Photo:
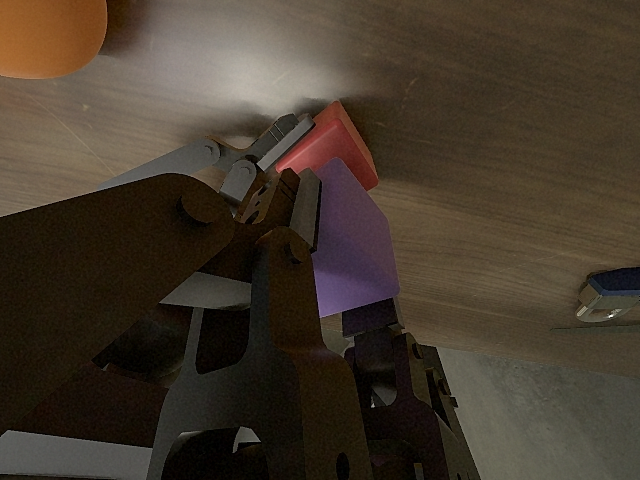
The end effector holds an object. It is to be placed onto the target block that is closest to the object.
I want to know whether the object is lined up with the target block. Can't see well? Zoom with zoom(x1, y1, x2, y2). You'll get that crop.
zoom(190, 90, 430, 330)
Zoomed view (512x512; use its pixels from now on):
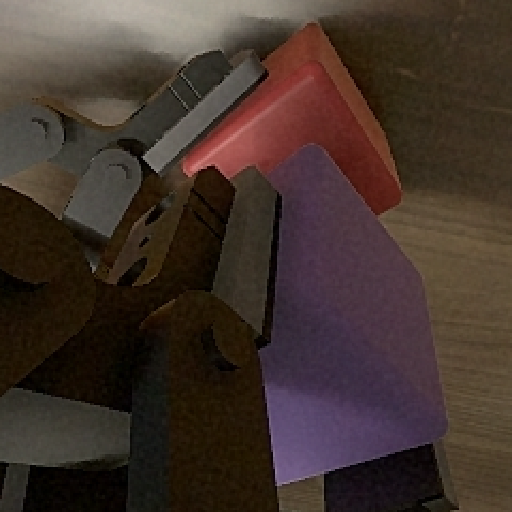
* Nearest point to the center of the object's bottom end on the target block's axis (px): [292, 234]
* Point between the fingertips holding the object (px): [304, 309]
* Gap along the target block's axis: 22.3 mm
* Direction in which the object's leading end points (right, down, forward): [0.09, -0.71, 0.69]
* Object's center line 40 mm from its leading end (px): [280, 411]
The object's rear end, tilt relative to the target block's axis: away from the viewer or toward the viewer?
Away
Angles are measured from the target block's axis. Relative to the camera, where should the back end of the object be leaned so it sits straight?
Toward the camera
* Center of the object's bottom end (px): [296, 259]
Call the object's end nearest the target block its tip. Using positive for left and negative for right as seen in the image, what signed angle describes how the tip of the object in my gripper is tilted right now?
-3°
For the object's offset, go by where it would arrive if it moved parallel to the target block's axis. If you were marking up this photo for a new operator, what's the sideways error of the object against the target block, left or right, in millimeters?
Right, 1.1 mm
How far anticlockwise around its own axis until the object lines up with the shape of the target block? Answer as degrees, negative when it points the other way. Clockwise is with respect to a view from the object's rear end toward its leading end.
-2
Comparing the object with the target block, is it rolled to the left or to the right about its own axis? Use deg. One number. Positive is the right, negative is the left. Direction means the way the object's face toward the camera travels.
-2
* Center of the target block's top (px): [294, 186]
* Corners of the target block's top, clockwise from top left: [180, 170], [315, 61], [406, 201], [279, 276]
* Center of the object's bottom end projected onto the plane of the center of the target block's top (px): [298, 209]
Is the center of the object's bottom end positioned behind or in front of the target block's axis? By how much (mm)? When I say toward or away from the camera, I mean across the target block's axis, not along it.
Behind, 6.4 mm
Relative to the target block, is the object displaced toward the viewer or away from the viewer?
Away from the viewer
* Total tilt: 4 deg
